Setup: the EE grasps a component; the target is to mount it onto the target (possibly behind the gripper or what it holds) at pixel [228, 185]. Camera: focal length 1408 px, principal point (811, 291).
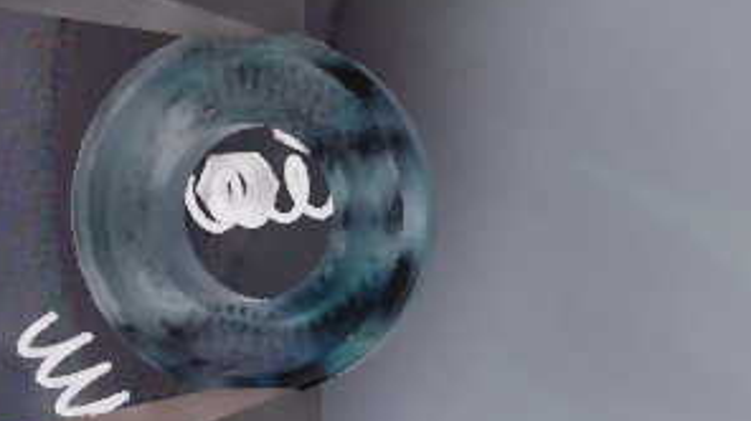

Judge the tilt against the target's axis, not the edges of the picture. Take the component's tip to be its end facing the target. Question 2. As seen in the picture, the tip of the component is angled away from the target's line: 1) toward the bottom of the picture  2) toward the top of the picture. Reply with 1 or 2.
1

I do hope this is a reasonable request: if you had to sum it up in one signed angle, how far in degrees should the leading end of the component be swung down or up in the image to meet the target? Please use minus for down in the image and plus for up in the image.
+1.5°

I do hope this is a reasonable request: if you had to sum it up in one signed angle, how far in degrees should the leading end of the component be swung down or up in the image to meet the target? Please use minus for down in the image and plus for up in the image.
+1.5°

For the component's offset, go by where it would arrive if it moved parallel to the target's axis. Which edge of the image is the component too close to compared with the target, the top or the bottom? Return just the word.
bottom

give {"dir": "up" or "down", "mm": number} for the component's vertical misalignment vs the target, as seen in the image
{"dir": "down", "mm": 3.8}

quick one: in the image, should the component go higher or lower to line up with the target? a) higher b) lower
a

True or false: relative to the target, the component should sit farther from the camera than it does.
True
